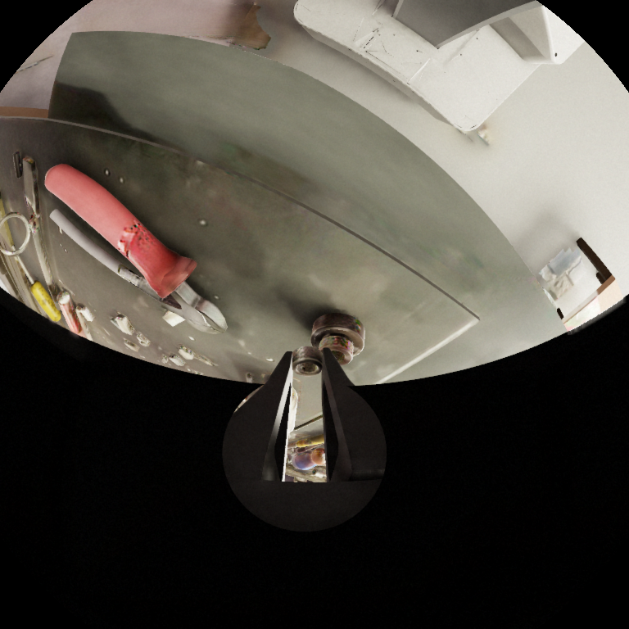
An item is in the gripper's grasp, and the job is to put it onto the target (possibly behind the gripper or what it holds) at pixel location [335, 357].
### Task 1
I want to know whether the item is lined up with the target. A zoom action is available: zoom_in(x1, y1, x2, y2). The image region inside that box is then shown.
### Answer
zoom_in(230, 260, 380, 410)
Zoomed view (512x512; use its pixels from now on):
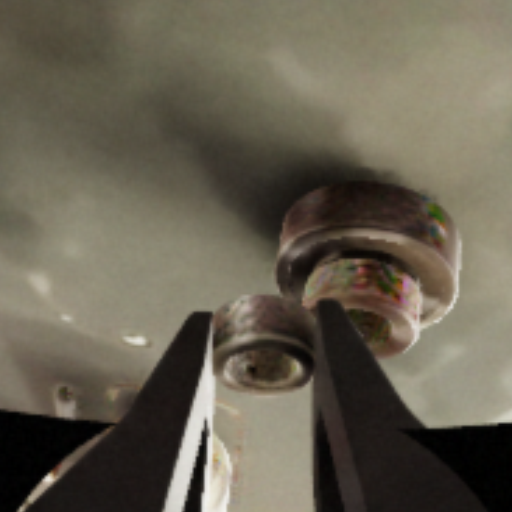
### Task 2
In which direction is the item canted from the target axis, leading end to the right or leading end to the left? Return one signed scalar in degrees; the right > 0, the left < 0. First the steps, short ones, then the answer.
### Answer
Leading end at [264, 322]
10 mm back along its center line: [262, 377]
If it were straight, that would be at [251, 378]
The difference has a component of 10.9 px to the right
At about 6.9 px/mm, that's 10.9 / 6.9 = 1.6 mm
Its rear end leans asin(1.6 / 10) = 9° that way, so its leading end points to the left
Final answer: -9
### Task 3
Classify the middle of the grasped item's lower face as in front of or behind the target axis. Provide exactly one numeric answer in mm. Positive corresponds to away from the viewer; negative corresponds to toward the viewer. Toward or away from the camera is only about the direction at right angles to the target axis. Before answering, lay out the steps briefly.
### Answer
Leading end at [264, 322], target at [358, 331]
Gap along the axis ≈ 4.2 mm
Pushed straight on, it lands at [268, 300]
Its miss has a component of 16.0 px toward the viewer
Scale that way ≈ 3.54 px/mm
Offset = 16.0 / 3.54 = 4.5 mm
Final answer: -4.5
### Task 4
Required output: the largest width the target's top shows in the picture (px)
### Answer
120
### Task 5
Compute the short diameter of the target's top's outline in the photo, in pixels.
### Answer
65
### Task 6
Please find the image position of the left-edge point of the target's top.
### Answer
[298, 321]
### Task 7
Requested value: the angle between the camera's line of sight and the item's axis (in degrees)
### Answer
54
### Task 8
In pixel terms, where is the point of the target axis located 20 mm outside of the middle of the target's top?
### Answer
[342, 443]
